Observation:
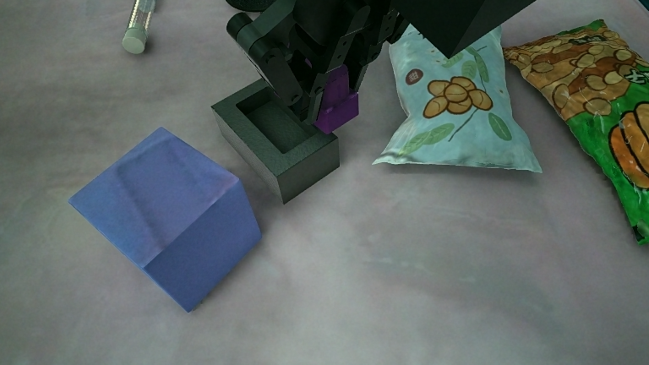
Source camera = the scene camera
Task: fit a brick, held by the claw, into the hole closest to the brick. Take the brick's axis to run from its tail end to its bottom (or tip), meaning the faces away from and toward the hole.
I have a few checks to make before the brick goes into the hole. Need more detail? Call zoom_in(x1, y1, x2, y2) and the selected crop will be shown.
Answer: zoom_in(200, 0, 480, 280)
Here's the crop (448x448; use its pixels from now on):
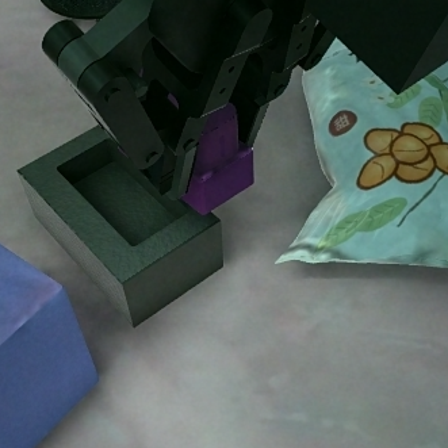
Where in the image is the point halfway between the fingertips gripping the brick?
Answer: (198, 153)
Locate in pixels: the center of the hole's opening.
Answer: (120, 188)
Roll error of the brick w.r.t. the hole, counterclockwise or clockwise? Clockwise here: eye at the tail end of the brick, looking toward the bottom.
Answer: Counterclockwise
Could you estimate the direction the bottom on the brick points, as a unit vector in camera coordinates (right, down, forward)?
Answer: [0.08, 0.64, 0.77]
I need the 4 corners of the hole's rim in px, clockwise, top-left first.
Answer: (55, 167), (109, 137), (189, 211), (132, 247)
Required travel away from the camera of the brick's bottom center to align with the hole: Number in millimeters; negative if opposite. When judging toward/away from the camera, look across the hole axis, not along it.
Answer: -1.9
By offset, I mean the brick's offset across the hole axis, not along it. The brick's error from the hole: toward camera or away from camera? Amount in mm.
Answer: Away from camera, 1.9 mm.
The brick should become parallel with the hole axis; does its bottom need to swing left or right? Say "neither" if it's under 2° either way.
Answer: neither
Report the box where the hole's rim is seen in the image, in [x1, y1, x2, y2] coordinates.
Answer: [55, 137, 189, 247]
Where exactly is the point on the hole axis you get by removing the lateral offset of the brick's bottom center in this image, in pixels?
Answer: (118, 179)
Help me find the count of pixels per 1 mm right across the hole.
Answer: 2.2
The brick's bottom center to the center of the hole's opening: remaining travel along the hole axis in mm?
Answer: 6.3 mm
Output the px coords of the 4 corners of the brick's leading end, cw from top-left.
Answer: (117, 149), (167, 121), (255, 182), (203, 216)
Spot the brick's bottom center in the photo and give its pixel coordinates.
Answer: (184, 165)
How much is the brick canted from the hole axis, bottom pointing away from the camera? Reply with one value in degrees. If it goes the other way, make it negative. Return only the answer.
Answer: -5
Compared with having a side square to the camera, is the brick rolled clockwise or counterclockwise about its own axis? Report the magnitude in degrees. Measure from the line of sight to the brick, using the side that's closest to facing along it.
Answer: Counterclockwise, 34°
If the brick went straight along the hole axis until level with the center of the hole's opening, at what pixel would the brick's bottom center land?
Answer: (185, 175)
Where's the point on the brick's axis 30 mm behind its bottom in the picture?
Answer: (177, 109)
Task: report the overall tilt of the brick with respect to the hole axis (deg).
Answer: 5°
